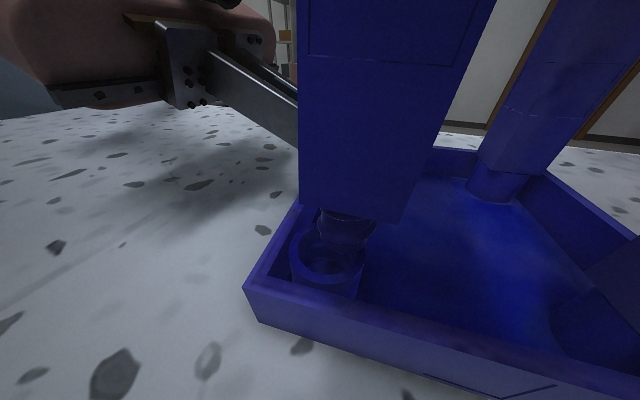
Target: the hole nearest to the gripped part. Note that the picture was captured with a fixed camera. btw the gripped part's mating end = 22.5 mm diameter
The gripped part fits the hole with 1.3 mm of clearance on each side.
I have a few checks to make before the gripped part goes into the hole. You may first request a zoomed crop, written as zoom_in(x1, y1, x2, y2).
zoom_in(180, 0, 550, 370)
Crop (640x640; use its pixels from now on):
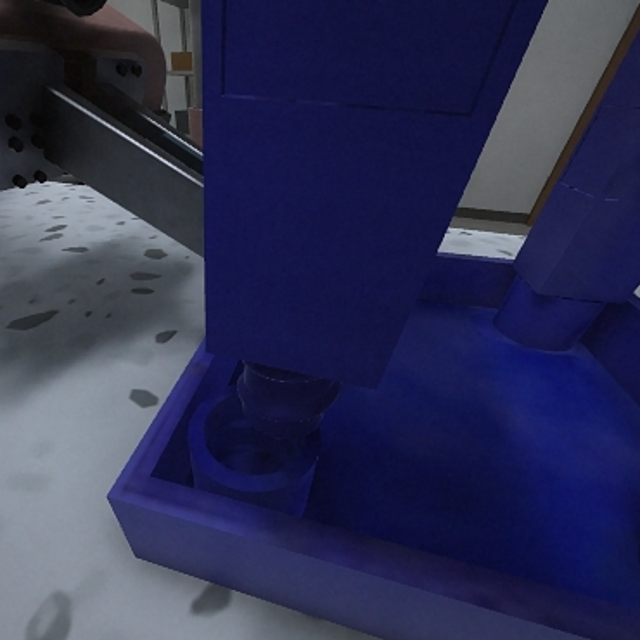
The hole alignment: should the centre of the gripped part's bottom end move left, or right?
Left
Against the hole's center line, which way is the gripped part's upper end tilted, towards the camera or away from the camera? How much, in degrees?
0 deg
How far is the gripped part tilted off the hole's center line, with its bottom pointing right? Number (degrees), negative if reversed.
-3
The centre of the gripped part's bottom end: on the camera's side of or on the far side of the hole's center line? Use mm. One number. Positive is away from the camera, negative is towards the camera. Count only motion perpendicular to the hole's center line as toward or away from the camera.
6
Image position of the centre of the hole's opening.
[254, 428]
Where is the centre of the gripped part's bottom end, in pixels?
[282, 406]
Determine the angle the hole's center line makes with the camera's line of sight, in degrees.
38 deg
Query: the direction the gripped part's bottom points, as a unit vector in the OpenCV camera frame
[-0.06, 0.79, 0.62]
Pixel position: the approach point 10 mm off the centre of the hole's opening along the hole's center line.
[255, 400]
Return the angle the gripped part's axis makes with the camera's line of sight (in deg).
43 deg
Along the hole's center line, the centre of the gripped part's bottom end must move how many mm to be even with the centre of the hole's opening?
2 mm
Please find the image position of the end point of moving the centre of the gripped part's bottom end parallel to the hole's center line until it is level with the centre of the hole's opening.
[281, 413]
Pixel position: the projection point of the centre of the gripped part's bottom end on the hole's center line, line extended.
[254, 422]
